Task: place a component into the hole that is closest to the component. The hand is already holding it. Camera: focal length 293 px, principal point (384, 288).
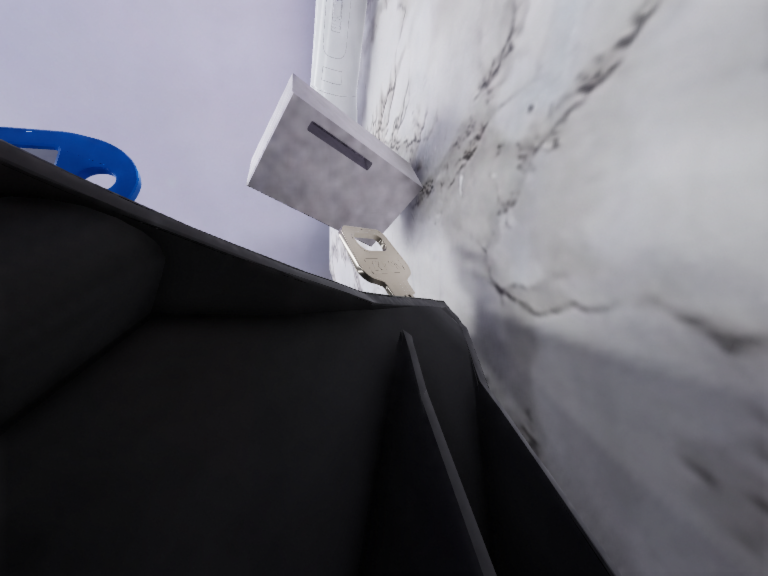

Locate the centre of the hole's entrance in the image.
(341, 147)
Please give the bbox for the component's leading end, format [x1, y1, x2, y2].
[335, 223, 380, 233]
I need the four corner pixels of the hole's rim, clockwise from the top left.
(311, 120), (372, 163), (367, 170), (306, 129)
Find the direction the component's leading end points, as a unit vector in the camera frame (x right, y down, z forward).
[-0.52, -0.81, 0.26]
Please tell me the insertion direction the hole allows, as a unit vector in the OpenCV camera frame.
[-0.20, -0.73, 0.65]
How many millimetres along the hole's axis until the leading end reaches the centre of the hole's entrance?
33 mm
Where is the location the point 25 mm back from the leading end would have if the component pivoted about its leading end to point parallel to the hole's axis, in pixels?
(373, 285)
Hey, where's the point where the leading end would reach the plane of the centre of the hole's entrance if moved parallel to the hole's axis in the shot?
(347, 178)
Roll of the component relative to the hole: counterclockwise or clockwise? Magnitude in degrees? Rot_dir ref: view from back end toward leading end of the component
clockwise, 1°
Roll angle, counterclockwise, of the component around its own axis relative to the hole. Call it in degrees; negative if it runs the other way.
-1
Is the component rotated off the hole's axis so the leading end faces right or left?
left
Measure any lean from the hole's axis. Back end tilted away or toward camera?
away
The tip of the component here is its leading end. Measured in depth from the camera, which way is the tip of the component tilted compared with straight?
Toward the camera
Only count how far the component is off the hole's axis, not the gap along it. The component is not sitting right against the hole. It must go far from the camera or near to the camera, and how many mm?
Near to the camera, by 12 mm.
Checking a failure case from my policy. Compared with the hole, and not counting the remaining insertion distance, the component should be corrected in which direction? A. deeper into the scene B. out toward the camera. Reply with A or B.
B
